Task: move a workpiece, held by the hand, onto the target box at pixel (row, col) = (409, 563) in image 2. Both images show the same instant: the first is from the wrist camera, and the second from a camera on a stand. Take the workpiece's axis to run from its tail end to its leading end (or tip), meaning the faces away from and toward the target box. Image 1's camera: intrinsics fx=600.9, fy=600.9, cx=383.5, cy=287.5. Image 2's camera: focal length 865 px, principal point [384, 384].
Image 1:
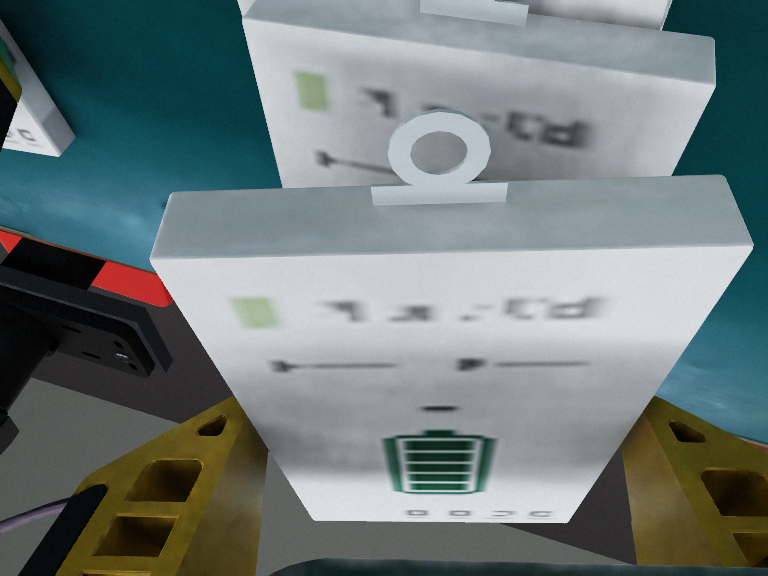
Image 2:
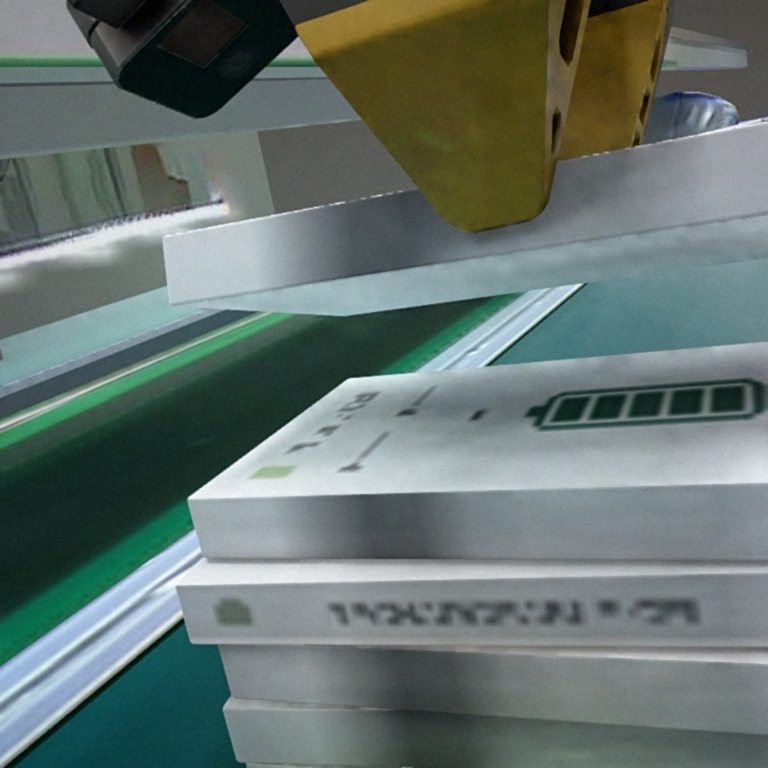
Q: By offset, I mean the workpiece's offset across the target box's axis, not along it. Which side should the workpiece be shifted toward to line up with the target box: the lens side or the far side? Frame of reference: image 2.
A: the lens side

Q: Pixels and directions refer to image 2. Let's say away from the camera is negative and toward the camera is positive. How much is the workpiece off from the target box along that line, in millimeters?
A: -4.6 mm

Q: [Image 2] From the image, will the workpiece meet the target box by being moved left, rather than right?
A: Yes

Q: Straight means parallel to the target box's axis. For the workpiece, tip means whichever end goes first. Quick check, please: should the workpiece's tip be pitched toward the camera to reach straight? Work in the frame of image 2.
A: No

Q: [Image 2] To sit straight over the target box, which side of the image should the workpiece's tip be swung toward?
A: Right
